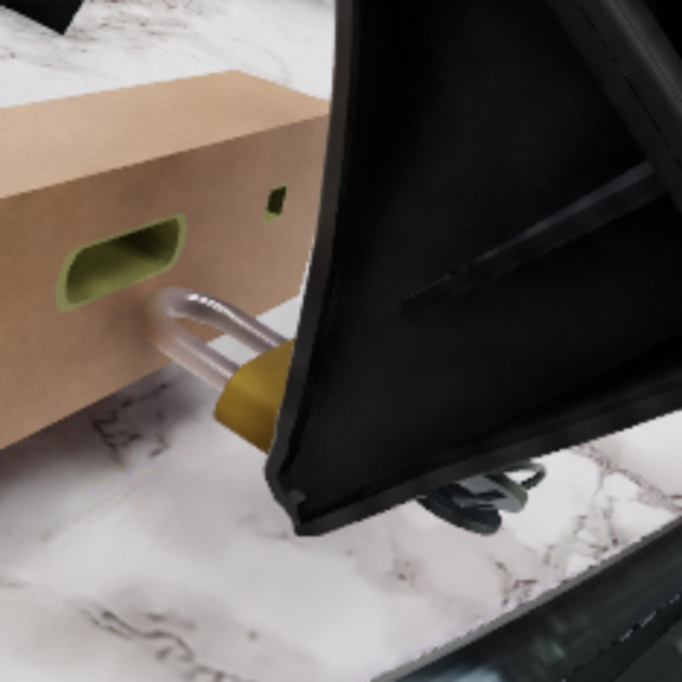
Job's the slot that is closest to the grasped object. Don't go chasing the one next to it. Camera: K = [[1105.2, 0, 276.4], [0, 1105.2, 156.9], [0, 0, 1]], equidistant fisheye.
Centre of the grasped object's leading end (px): (150, 295)
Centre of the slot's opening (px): (125, 259)
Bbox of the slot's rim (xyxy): [66, 218, 179, 304]
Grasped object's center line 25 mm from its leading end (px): (269, 372)
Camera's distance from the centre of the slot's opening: 18.0 cm
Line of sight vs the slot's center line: 59 degrees
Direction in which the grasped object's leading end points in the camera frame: [-0.82, -0.47, 0.33]
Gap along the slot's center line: 0 mm
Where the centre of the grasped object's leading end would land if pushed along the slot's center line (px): (149, 294)
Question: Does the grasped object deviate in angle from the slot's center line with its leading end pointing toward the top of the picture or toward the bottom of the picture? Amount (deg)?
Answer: 7 degrees up
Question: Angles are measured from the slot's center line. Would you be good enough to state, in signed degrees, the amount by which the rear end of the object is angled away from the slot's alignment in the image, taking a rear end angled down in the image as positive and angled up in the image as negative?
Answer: +7°
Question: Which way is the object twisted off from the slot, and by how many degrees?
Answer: Clockwise, 8°
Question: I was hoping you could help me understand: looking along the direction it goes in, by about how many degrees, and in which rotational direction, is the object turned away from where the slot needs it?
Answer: 8° clockwise
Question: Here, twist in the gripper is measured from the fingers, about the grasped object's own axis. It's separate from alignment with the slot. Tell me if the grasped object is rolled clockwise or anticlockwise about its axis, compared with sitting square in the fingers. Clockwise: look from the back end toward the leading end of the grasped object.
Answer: Clockwise
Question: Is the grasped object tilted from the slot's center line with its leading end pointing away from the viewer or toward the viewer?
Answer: Toward
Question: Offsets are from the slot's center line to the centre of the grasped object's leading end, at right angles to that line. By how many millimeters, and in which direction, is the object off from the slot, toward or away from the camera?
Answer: 12 mm away from the camera
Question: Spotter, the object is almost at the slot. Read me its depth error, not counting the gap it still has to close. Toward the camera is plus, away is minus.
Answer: -12 mm
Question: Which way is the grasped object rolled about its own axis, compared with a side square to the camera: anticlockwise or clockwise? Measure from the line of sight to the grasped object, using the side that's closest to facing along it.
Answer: Anticlockwise
